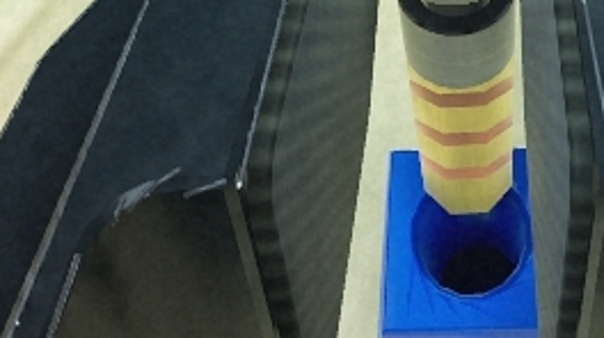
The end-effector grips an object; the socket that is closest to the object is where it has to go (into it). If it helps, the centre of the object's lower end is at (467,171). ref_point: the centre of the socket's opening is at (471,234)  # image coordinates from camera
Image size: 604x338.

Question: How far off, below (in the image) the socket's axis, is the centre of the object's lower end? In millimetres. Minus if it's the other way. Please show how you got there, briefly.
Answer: Bottom at (467,171), socket at (471,234)
Gap along the axis ≈ 4.1 mm
Pushed straight in, it lands at (469,179)
Its miss has a component of 54.7 px up in the image
Scale that way ≈ 7.86 px/mm
Offset = 54.7 / 7.86 = 7.0 mm
Final answer: -7.0

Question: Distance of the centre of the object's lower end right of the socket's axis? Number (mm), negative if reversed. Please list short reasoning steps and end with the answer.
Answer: Bottom at (467,171), socket at (471,234)
Gap along the axis ≈ 4.1 mm
Pushed straight in, it lands at (469,179)
Its miss has a component of 3.1 px left
Scale that way ≈ 7.49 px/mm
Offset = 3.1 / 7.49 = 0.4 mm
Final answer: -0.4

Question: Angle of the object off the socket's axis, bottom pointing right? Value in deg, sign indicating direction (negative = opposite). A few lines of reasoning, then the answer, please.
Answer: Bottom at (467,171)
30 mm back along its center line: (460,45)
If it were straight, that would be at (457,92)
The difference has a component of 1.2 px right
At about 9.39 px/mm, that's 1.2 / 9.39 = 0.1 mm
Its top leans asin(0.1 / 30) = 0° that way
Final answer: 0

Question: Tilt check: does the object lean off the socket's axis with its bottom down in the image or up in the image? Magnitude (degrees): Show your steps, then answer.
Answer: Bottom at (467,171)
30 mm back along its center line: (460,45)
If it were straight, that would be at (457,92)
The difference has a component of 48.8 px up in the image
At about 9.03 px/mm, that's 48.8 / 9.03 = 5.4 mm
Its top leans asin(5.4 / 30) = 10° that way, so its bottom points down in the image
Final answer: 10° down
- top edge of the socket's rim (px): (472,175)
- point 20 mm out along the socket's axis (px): (465,195)
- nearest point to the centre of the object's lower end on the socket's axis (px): (470,227)
